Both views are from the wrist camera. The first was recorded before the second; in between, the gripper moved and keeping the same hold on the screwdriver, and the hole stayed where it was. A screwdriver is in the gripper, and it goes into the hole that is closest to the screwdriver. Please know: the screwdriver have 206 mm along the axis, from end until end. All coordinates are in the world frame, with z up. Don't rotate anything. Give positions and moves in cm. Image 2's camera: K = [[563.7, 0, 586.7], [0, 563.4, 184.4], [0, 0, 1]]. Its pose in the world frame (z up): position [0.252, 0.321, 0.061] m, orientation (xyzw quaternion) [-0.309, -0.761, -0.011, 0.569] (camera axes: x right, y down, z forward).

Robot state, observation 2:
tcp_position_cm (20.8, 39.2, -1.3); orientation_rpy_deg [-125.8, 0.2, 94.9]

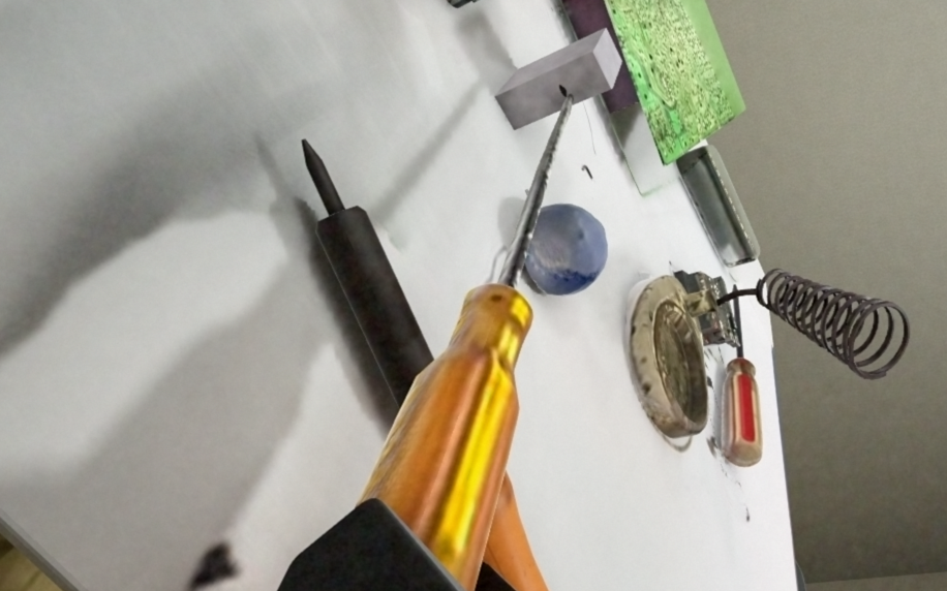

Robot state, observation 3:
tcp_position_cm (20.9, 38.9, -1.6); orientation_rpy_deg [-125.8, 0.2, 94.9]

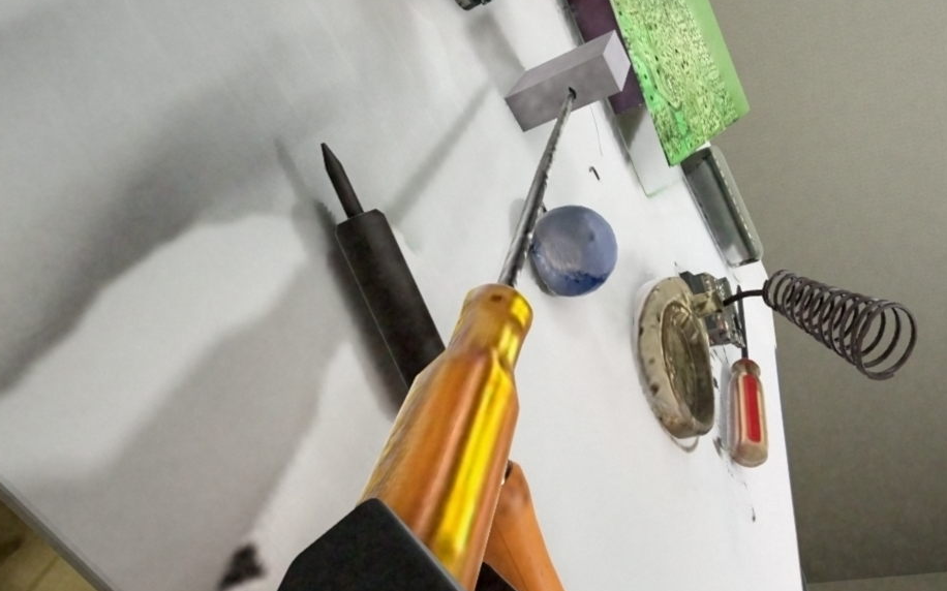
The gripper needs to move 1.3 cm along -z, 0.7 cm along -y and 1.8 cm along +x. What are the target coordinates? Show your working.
Now at (20.9, 38.9, -1.6)
Move by (1.8, -0.7, -1.3)
x: 20.9 + 1.8 = 22.7
y: 38.9 - 0.7 = 38.2
z: -1.6 - 1.3 = -2.9
Answer: (22.7, 38.2, -2.9)
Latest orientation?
[-125.8, 0.2, 94.9]
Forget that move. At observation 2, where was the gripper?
(20.8, 39.2, -1.3)
